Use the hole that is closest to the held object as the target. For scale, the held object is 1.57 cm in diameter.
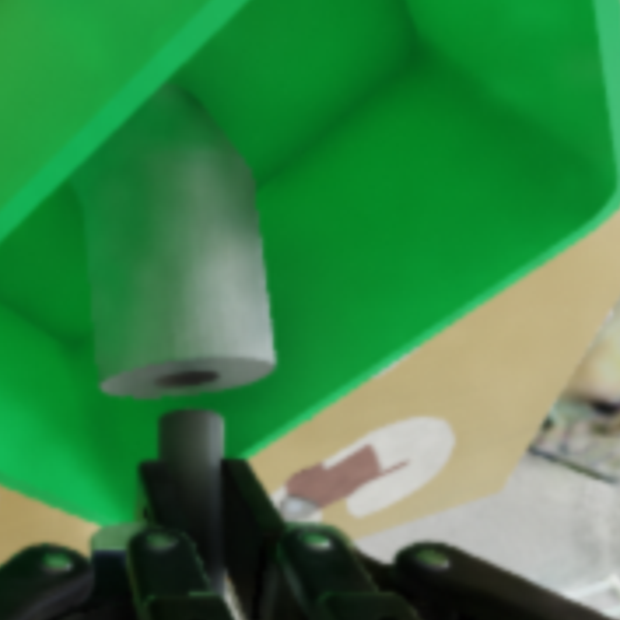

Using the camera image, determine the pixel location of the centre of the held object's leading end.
(189, 414)

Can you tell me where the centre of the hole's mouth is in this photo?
(185, 379)

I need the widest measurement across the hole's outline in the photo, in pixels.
71 px

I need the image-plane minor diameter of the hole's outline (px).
14 px

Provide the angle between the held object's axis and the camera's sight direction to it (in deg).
76 degrees

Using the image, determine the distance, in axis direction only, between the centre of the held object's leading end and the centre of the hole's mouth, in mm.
8.3 mm

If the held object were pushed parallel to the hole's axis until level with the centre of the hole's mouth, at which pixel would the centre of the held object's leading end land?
(186, 381)

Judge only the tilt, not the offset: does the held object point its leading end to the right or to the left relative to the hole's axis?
Right

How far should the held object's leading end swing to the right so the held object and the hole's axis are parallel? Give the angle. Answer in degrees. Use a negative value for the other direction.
-5

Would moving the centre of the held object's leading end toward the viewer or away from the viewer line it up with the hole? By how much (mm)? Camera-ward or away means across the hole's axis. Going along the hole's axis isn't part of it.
Hard to tell from this view: probably between 5.0 mm toward and 13.0 mm away. A closer look or another angle would help.

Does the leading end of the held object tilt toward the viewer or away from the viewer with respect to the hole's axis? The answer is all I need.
Away

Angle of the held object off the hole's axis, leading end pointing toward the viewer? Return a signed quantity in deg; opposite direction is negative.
-5

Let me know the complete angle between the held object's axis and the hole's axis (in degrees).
7 degrees
